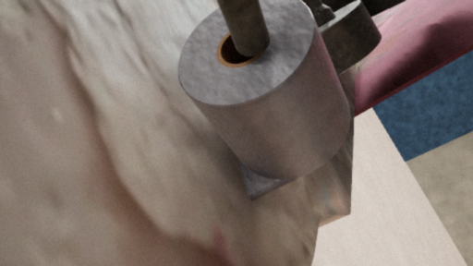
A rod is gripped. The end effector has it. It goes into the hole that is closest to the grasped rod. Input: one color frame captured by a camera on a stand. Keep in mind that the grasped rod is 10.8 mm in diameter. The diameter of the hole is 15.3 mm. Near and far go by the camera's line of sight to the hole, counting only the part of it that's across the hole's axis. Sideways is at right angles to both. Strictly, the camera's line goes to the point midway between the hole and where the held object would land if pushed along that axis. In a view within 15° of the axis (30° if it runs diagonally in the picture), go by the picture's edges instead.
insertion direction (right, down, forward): [0.40, 0.52, 0.75]
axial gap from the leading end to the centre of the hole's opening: 3.6 mm
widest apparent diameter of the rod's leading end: 36 px
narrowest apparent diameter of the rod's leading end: 26 px
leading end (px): (253, 43)
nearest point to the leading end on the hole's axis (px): (238, 37)
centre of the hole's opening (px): (242, 44)

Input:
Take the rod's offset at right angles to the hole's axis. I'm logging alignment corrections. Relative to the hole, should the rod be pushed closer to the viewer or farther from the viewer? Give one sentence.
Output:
It should be pushed farther from the viewer.

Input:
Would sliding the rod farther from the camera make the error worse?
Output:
No

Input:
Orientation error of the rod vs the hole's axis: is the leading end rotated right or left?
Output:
left

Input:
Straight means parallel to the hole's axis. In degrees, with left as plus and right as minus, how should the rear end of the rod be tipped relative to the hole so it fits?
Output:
+7°
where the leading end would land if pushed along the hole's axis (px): (257, 51)

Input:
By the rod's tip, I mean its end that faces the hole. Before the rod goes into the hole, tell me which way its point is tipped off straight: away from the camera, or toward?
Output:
Away
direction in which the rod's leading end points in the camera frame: [0.26, 0.51, 0.82]
